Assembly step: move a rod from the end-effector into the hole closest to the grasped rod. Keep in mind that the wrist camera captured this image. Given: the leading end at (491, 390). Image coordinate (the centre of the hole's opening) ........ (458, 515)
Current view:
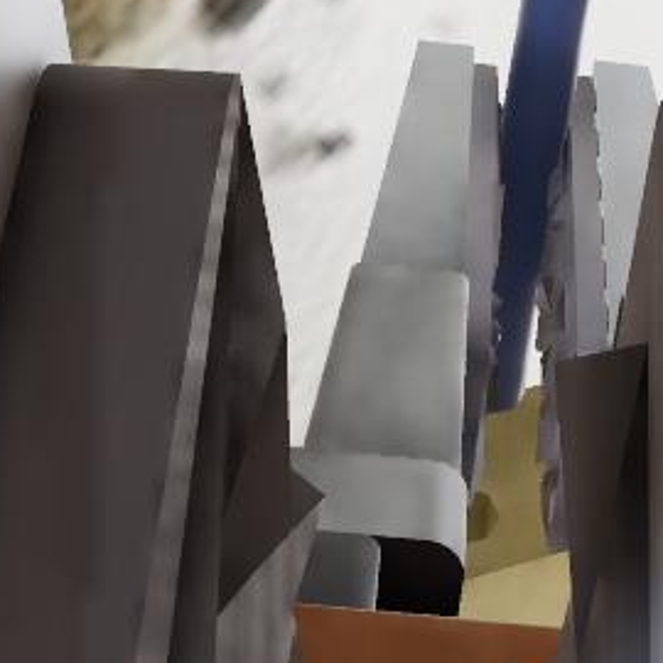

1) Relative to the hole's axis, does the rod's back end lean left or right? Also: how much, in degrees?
5° right
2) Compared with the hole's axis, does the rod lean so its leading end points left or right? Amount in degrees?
5° left
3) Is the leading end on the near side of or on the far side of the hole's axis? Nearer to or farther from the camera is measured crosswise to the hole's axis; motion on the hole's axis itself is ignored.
far side
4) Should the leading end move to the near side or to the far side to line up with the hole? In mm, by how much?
4.0 mm to the near side
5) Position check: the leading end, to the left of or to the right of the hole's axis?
right
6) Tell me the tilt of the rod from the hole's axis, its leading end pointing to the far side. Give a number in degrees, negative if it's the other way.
0
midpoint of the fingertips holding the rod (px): (520, 148)
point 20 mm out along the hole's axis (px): (466, 319)
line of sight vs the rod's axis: 48°
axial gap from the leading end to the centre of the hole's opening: 9.4 mm
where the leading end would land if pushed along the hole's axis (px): (487, 479)
